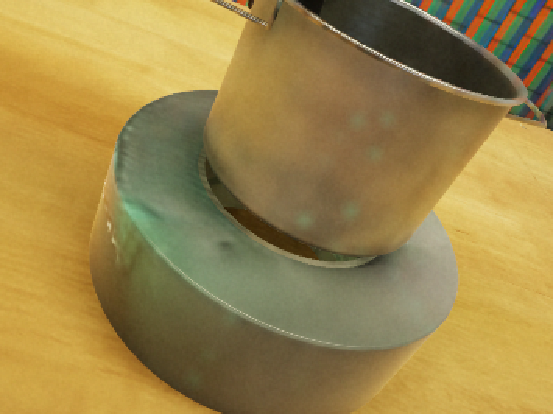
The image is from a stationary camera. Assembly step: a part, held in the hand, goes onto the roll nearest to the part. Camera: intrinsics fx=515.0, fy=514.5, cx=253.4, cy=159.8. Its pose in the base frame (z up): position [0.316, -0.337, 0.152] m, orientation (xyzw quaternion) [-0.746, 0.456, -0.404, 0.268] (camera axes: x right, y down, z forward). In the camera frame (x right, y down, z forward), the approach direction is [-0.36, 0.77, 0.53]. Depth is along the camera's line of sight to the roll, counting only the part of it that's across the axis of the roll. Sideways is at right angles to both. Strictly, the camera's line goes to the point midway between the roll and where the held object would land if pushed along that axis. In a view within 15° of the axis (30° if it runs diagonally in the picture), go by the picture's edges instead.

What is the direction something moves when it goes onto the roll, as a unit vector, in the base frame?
[0.00, 0.00, -1.00]
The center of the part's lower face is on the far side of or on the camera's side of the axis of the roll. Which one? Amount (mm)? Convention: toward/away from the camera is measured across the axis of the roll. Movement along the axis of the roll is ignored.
far side, 6.7 mm
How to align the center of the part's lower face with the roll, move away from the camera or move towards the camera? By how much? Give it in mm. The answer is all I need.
towards, 6.7 mm
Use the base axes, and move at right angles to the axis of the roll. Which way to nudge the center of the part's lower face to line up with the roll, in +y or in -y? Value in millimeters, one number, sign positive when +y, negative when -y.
2.2
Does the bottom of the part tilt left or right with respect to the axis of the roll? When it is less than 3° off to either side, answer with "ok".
ok
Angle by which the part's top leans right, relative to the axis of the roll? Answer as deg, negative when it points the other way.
1
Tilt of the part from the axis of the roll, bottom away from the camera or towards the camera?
towards
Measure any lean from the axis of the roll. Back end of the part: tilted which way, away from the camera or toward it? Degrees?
Away from the camera, 2°
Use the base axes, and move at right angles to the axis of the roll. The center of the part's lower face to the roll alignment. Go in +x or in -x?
-x
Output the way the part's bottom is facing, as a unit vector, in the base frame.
[-0.03, 0.02, -1.00]
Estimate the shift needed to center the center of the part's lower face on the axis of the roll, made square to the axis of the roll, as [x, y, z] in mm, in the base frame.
[-6.6, 2.2, 0.0]
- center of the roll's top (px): (295, 188)
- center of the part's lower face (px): (307, 176)
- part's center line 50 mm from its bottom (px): (369, 68)
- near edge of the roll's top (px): (229, 308)
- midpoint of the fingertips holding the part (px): (281, 16)
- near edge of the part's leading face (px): (276, 234)
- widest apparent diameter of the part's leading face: 225 px
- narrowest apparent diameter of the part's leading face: 110 px
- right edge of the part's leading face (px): (406, 231)
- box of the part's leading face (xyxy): [203, 113, 405, 259]
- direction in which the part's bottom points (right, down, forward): [-0.38, 0.78, 0.50]
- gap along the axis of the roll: 3.3 mm
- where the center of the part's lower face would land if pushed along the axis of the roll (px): (303, 182)
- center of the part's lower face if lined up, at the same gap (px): (299, 182)
